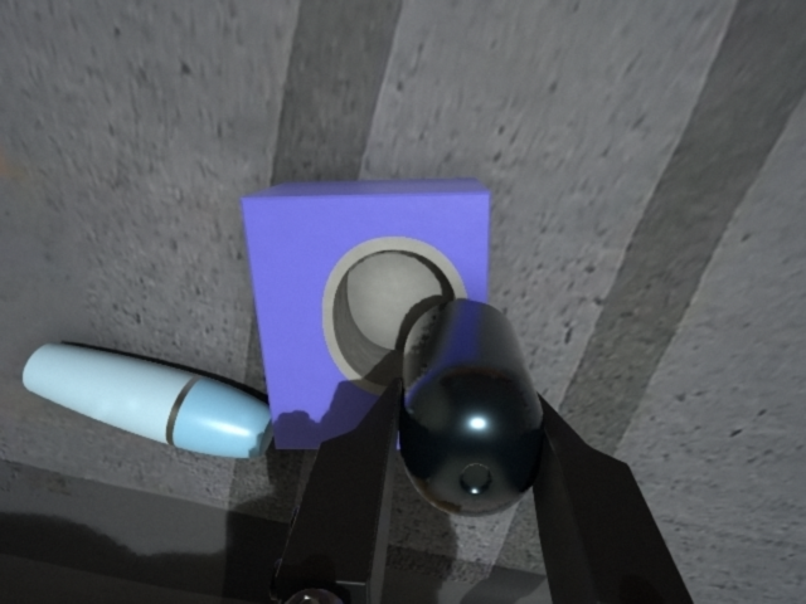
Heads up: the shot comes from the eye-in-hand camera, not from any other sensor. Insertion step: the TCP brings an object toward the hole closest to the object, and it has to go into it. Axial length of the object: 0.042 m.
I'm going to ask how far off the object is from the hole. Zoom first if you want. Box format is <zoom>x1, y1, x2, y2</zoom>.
<zoom>250, 170, 650, 570</zoom>
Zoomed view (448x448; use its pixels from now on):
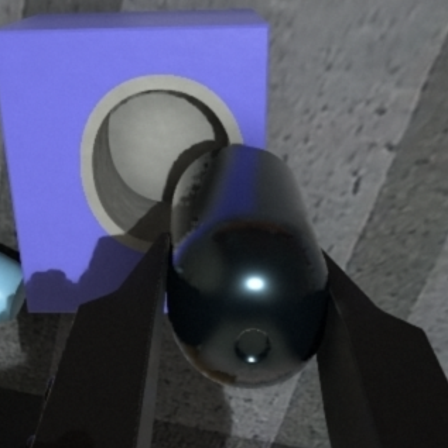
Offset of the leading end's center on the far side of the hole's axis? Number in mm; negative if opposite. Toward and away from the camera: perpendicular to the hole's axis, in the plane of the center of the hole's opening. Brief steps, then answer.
Leading end at (237, 216), hole at (162, 170)
Gap along the axis ≈ 6.1 mm
Pushed straight in, it lands at (235, 205)
Its miss has a component of 34.6 px further from the camera
Scale that way ≈ 3.69 px/mm
Offset = 34.6 / 3.69 = 9.4 mm
Final answer: 9.4
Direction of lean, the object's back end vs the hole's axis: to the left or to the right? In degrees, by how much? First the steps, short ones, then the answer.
Leading end at (237, 216)
30 mm back along its center line: (247, 300)
If it were straight, that would be at (248, 289)
The difference has a component of 0.5 px to the left
At about 5.39 px/mm, that's 0.5 / 5.39 = 0.1 mm
Its back end leans asin(0.1 / 30) = 0° that way
Final answer: 0 degrees
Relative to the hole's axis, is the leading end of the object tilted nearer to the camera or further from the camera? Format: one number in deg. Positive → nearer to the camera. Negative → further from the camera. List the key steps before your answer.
Leading end at (237, 216)
30 mm back along its center line: (247, 300)
If it were straight, that would be at (248, 289)
The difference has a component of 10.8 px further from the camera
At about 4.54 px/mm, that's 10.8 / 4.54 = 2.4 mm
Its back end leans asin(2.4 / 30) = 5° that way, so its leading end points nearer to the camera
Final answer: 5
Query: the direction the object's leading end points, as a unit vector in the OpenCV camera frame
[0.05, -0.41, 0.91]
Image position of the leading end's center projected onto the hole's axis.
(160, 180)
